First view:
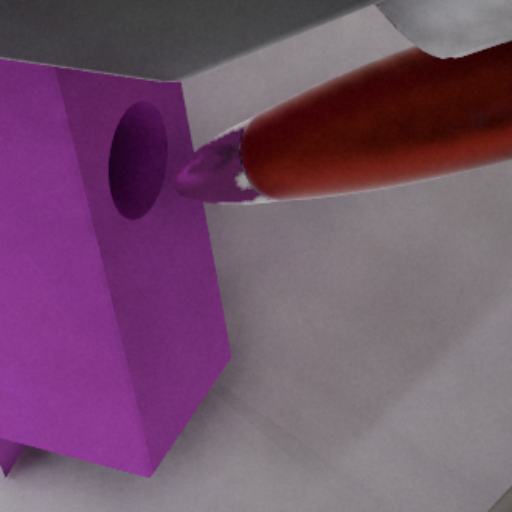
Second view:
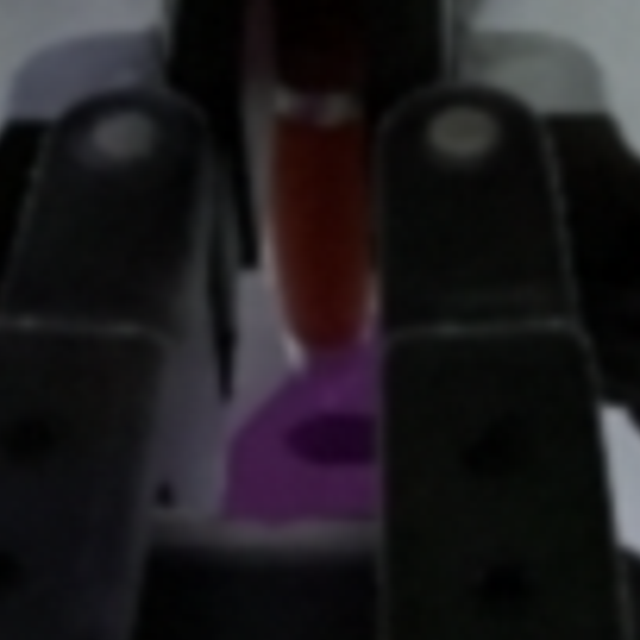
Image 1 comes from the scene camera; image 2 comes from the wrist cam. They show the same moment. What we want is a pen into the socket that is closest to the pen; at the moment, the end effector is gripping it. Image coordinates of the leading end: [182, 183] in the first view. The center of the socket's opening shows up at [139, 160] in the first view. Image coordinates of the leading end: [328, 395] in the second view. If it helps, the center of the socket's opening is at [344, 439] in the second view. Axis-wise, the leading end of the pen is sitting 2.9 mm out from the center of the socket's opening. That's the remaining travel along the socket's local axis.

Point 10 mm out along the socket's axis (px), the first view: [216, 169]
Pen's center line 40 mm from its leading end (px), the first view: [459, 104]
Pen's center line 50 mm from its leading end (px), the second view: [326, 106]
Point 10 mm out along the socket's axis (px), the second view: [345, 366]
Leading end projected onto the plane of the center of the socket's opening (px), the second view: [328, 415]
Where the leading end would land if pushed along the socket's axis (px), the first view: [161, 180]
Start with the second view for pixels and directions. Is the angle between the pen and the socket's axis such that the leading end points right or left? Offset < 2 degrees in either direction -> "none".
none
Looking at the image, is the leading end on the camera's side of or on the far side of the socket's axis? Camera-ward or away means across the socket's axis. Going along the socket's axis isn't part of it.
Far side
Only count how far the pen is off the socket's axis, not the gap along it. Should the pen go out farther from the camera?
No
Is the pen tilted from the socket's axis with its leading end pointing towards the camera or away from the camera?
Away
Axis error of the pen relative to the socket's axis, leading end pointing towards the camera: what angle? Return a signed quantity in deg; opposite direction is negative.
-27
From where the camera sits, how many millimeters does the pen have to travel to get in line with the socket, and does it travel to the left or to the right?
1.9 mm, to the right
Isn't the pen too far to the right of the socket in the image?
No
